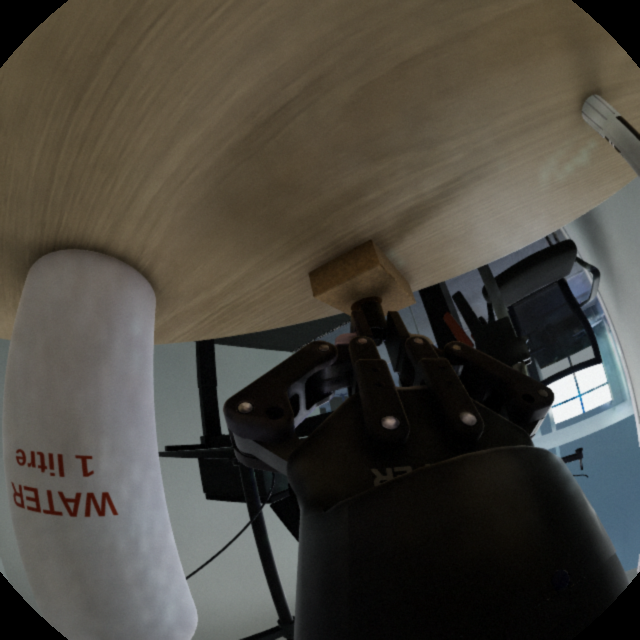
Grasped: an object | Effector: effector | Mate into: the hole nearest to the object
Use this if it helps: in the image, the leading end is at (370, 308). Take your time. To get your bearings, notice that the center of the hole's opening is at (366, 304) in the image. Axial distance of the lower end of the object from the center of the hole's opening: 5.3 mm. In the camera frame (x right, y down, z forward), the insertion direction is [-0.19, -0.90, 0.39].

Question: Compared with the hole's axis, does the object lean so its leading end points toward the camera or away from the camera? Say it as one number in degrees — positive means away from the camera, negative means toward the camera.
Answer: 21

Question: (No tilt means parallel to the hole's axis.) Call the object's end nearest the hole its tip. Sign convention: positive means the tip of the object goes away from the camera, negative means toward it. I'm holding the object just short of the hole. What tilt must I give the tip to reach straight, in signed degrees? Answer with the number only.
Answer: -21

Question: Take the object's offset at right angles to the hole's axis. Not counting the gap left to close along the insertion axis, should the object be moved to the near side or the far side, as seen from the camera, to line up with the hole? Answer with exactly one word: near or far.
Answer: far

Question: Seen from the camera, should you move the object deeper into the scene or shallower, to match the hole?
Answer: Deeper

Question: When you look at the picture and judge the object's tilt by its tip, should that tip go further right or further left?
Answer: The tip should go further left.
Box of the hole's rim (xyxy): [350, 296, 382, 312]
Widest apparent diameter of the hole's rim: 33 px
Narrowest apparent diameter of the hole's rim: 13 px
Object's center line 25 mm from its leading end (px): (374, 338)
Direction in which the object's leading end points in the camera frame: [0.01, -0.75, 0.66]
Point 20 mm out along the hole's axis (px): (374, 331)
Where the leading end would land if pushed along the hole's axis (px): (368, 301)
